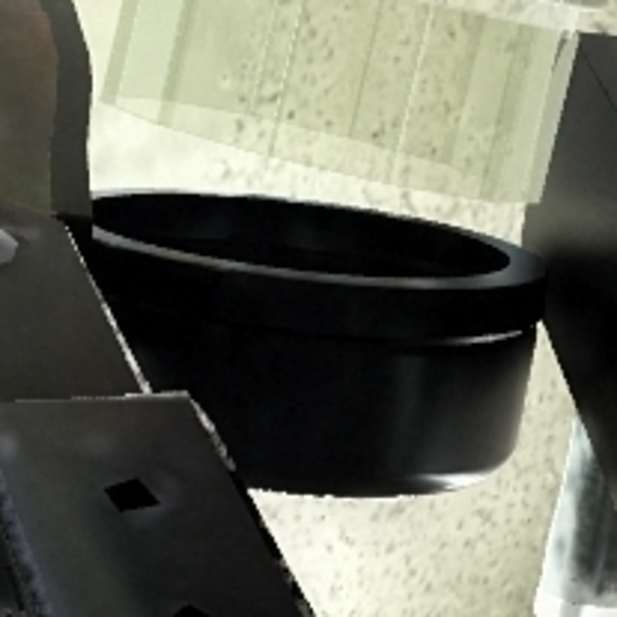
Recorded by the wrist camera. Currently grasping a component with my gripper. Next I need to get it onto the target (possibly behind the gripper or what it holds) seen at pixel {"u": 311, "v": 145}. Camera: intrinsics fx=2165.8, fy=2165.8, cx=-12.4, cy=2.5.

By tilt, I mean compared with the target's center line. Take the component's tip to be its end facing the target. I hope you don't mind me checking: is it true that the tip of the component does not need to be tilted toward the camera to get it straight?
Yes

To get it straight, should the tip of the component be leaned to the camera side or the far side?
Lean it 1.6° to the far side.

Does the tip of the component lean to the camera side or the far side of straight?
It leans to the camera side, by 1.6°.

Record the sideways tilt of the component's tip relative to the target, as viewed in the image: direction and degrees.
Left, 6.9°

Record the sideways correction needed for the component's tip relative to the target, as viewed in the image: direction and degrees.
Right, 6.9°

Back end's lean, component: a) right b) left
a
